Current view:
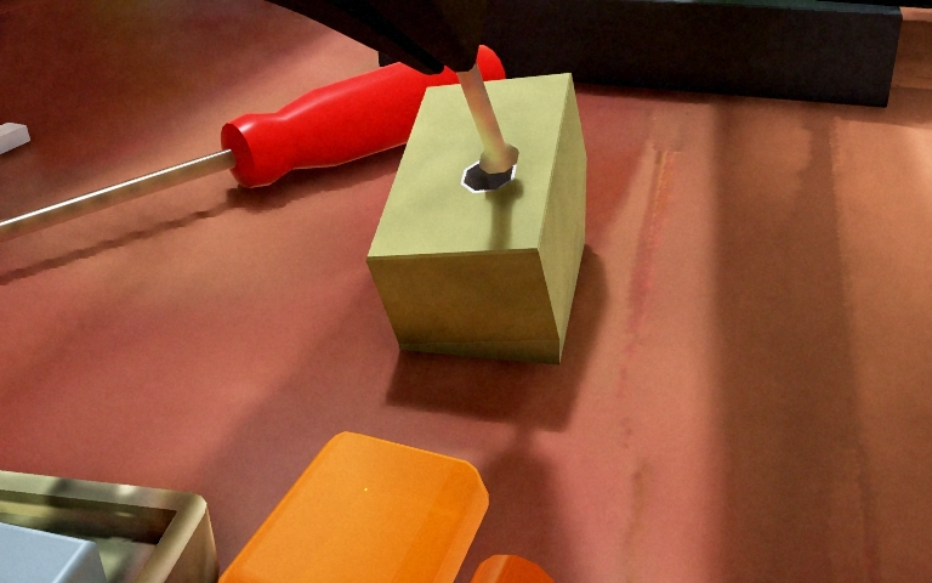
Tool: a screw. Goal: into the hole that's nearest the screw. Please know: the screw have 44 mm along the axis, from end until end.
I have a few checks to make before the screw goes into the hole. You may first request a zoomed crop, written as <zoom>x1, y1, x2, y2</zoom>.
<zoom>380, 0, 600, 220</zoom>
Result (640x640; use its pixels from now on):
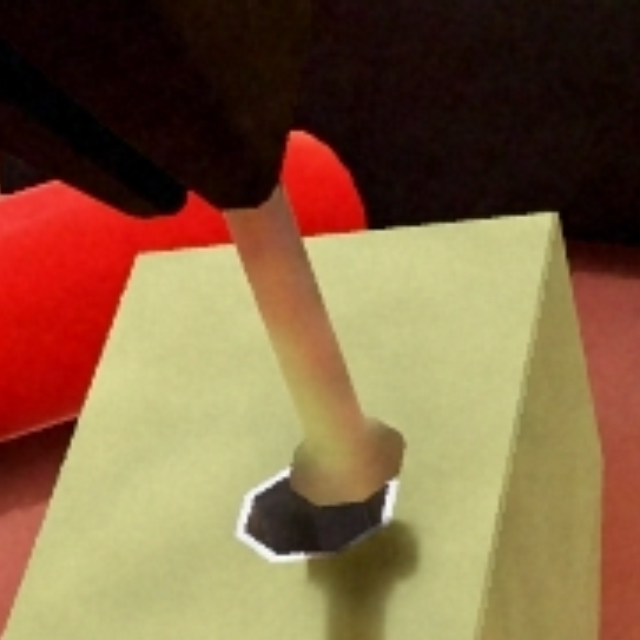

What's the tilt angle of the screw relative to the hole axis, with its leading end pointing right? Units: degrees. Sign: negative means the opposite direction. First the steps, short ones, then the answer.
Leading end at (352,476)
20 mm back along its center line: (263,228)
If it were straight, that would be at (286,215)
The difference has a component of 25.1 px left
At about 16.45 px/mm, that's 25.1 / 16.45 = 1.5 mm
Its rear end leans asin(1.5 / 20) = 4° that way, so its leading end points right
Final answer: 4

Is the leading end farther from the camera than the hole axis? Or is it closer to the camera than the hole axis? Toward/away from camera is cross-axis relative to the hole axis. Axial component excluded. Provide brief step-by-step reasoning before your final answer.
Leading end at (352,476), hole at (316,508)
Gap along the axis ≈ 3.4 mm
Pushed straight in, it lands at (362,516)
Its miss has a component of 19.2 px closer to the camera
Scale that way ≈ 8.91 px/mm
Offset = 19.2 / 8.91 = 2.2 mm
Final answer: closer
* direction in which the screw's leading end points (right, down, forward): [0.29, 0.67, 0.69]
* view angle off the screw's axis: 53°
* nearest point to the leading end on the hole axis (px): (305,468)
